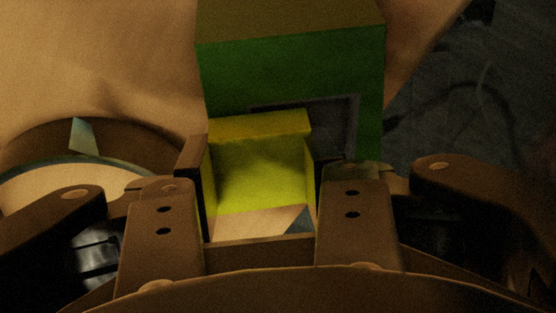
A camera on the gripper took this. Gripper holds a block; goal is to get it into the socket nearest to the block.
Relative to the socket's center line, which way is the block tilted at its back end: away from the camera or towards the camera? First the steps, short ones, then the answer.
If it were straight, the block would be seen about 37° from end-on
It's seen about 32° from end-on
Its back end leans 37 - 32 = 5° towards the camera, so its leading end points away from the camera
So: Towards
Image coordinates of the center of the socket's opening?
[302, 141]
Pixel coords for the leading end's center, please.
[258, 149]
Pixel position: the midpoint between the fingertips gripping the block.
[260, 161]
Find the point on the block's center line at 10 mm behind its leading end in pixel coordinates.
[260, 167]
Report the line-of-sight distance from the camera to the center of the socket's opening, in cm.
17.7 cm
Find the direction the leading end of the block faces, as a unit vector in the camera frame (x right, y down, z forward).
[-0.08, -0.54, 0.84]
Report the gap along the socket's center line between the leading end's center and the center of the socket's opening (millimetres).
2.0 mm
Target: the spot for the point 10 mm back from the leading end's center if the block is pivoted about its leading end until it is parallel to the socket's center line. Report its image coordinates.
[260, 169]
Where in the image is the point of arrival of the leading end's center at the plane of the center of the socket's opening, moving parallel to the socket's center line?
[258, 145]
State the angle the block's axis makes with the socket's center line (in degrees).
5°
